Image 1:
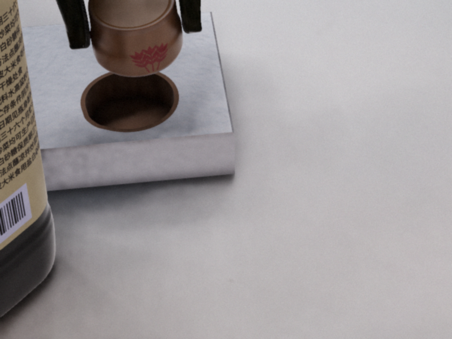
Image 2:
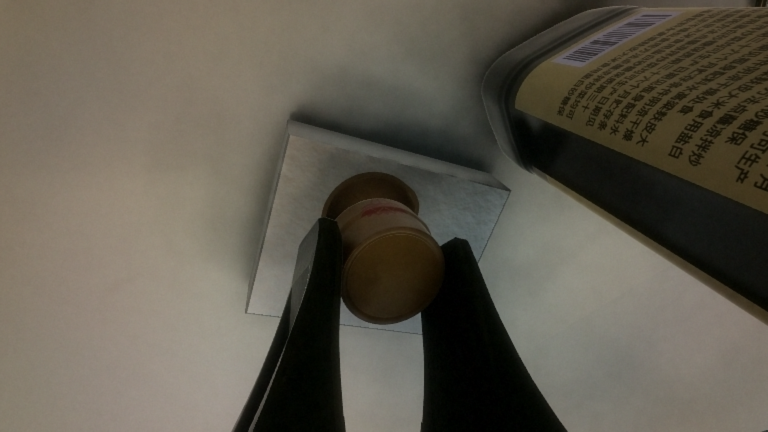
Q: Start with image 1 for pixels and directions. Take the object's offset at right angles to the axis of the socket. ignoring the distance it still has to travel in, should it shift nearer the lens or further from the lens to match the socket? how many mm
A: further from the lens, 2.0 mm

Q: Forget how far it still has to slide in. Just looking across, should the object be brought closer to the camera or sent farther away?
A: farther away

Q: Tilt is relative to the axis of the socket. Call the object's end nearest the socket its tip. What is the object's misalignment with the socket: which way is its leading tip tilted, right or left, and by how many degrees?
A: Right, 3.4 degrees

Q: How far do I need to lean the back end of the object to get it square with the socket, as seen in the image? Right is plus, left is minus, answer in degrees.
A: 3.4°

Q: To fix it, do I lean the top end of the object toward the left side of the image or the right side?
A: Right side

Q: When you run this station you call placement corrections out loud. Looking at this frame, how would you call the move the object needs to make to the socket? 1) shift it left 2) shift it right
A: 1

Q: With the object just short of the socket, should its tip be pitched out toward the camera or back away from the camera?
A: Out toward the camera

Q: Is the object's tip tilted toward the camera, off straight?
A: No.

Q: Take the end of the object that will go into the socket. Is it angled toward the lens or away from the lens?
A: Away from the lens
